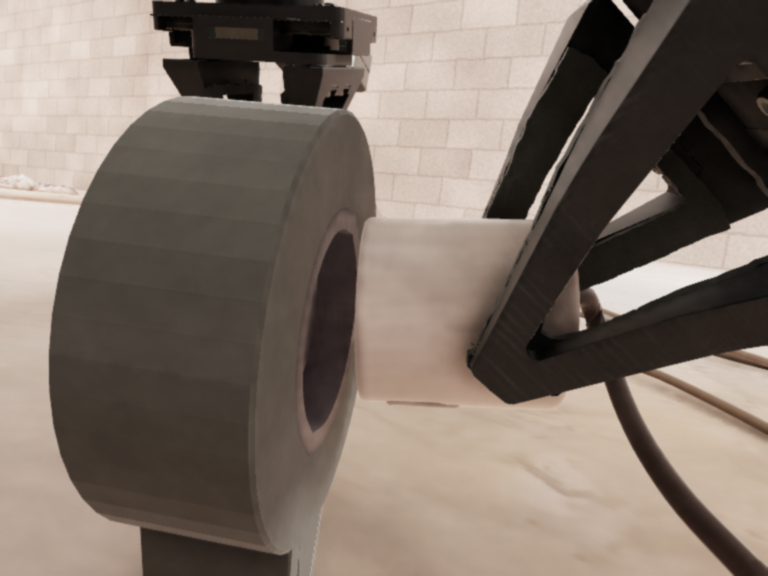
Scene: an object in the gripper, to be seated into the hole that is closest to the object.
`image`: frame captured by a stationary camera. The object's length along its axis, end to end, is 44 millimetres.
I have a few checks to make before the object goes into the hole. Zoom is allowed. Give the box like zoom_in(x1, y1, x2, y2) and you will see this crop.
zoom_in(280, 130, 670, 520)
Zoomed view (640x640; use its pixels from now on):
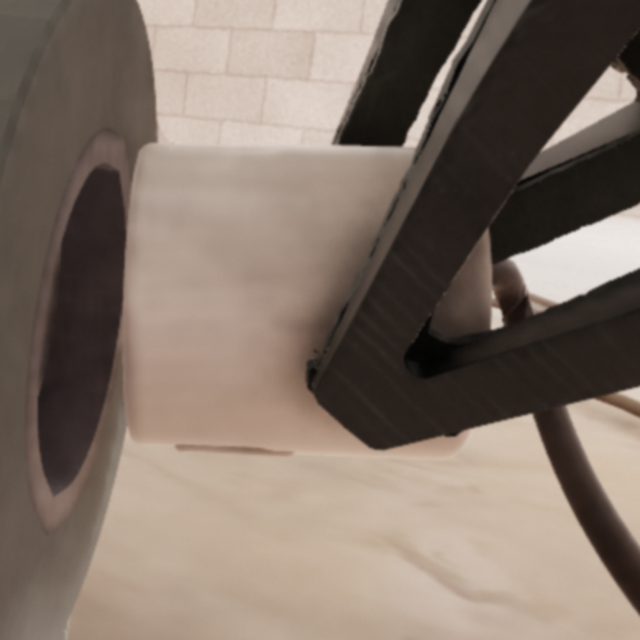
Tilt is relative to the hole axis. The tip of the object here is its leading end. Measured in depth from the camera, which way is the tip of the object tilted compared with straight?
Toward the camera
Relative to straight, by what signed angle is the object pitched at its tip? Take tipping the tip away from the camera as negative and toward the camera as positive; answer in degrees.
+5°
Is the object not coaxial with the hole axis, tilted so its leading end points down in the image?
Yes
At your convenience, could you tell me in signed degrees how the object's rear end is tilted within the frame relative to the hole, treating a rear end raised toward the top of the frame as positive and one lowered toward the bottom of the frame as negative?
+6°
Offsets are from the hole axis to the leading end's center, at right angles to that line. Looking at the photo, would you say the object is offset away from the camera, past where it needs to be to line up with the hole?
Yes
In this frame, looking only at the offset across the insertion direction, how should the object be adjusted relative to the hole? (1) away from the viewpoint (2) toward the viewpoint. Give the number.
2
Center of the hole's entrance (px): (88, 325)
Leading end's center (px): (137, 293)
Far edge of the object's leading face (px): (149, 298)
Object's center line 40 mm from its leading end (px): (429, 302)
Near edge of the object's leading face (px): (122, 286)
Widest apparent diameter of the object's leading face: 302 px
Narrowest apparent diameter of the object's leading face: 27 px
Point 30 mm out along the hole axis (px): (314, 357)
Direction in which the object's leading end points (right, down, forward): [-1.00, -0.03, 0.06]
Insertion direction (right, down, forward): [-0.98, -0.13, 0.15]
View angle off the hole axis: 77°
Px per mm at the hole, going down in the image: 7.5
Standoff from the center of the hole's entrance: 4.9 mm
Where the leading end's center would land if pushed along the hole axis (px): (103, 288)
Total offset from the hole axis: 8.3 mm
